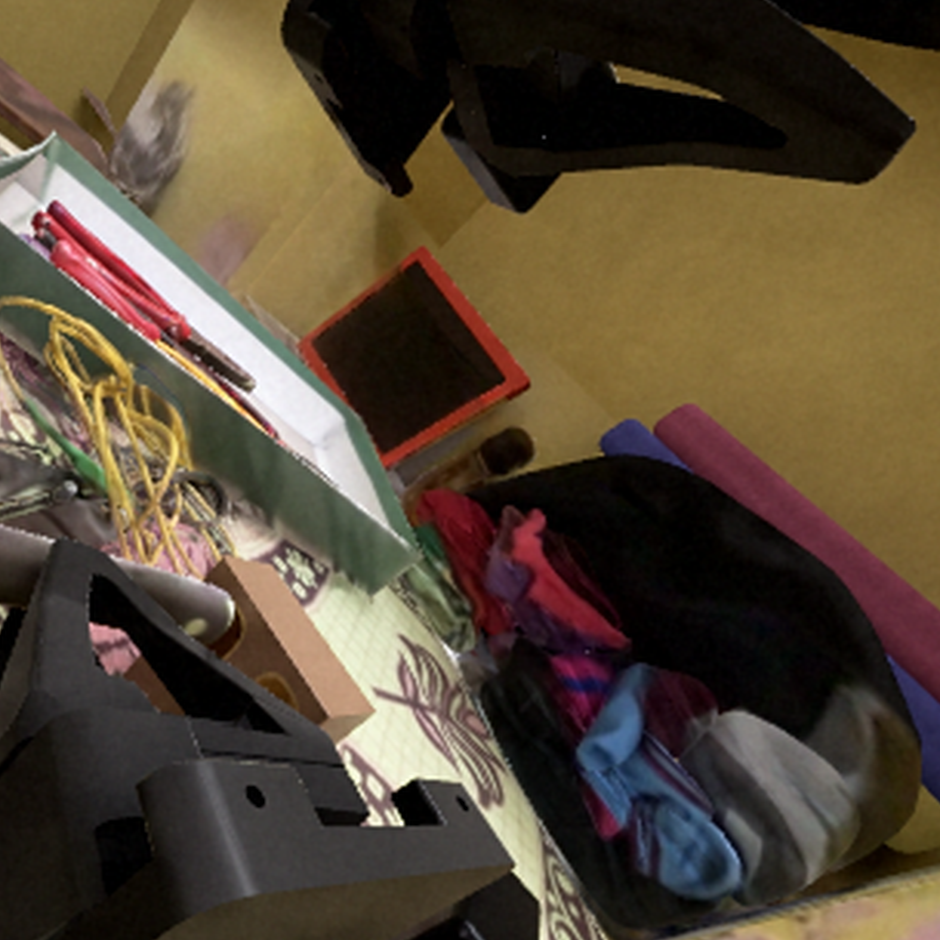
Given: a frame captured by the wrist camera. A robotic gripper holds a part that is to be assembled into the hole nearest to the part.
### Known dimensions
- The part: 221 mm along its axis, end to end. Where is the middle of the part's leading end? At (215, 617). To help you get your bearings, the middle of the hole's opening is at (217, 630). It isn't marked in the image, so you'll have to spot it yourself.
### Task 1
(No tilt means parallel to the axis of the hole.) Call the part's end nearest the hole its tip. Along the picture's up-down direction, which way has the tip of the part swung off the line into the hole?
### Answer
Downward

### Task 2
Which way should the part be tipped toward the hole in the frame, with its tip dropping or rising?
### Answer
rising

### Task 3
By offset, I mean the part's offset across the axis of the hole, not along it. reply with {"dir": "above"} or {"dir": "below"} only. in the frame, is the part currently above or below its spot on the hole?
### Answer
{"dir": "above"}

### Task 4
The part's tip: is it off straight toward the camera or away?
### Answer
Toward, by 3°.

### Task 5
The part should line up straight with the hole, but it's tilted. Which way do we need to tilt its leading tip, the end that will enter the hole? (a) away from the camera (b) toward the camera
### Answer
a

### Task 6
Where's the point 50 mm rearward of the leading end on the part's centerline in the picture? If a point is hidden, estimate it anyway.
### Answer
(85, 586)

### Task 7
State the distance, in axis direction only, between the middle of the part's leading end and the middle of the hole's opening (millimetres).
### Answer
2.1 mm

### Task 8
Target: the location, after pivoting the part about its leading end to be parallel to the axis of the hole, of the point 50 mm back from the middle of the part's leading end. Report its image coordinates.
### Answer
(88, 604)

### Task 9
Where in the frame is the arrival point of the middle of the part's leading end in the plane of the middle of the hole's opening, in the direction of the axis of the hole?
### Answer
(219, 618)
